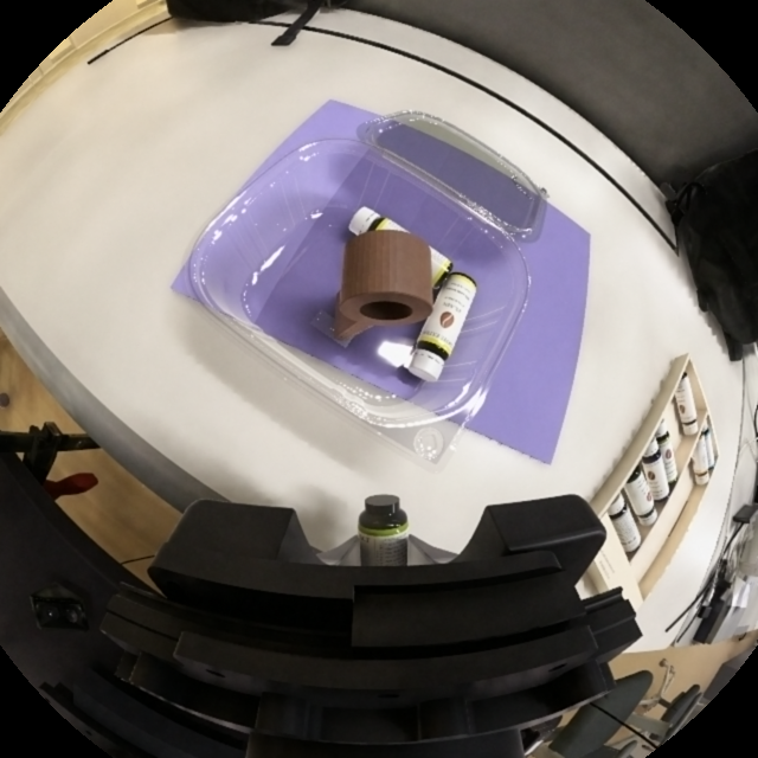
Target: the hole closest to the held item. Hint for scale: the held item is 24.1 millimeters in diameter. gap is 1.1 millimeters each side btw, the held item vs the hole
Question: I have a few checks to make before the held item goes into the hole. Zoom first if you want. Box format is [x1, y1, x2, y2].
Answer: [180, 250, 560, 630]
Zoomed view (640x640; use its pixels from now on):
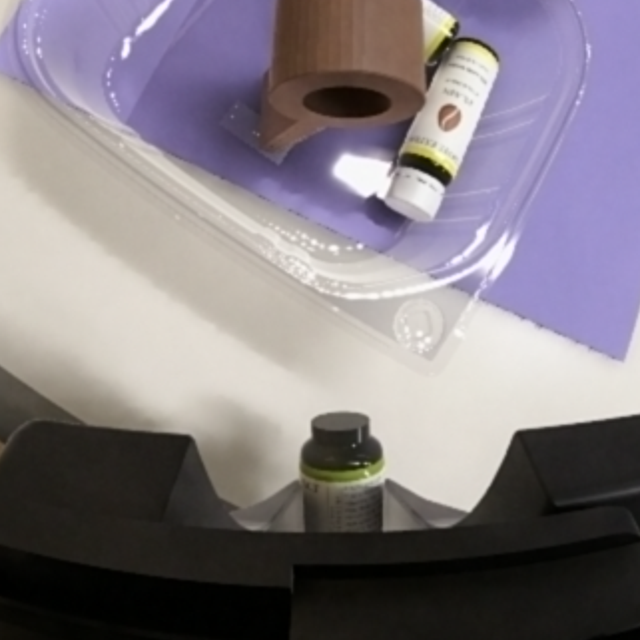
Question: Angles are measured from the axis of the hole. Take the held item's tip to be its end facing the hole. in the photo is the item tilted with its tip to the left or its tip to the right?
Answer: left
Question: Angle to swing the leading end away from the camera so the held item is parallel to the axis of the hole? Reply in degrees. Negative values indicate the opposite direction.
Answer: 6
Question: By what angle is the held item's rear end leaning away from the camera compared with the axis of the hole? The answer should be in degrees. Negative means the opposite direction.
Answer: 6
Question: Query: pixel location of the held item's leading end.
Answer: (340, 420)
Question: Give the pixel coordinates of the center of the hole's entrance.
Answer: (347, 103)
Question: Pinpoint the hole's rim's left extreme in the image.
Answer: (302, 102)
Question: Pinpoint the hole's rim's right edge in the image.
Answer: (392, 104)
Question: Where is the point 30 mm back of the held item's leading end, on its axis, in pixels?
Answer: (343, 513)
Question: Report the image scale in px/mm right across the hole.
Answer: 3.4
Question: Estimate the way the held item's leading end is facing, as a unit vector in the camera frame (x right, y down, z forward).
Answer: [-0.03, -1.00, 0.05]
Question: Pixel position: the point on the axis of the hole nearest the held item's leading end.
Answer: (339, 420)
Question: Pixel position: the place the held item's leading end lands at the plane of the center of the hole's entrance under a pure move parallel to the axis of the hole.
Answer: (348, 103)
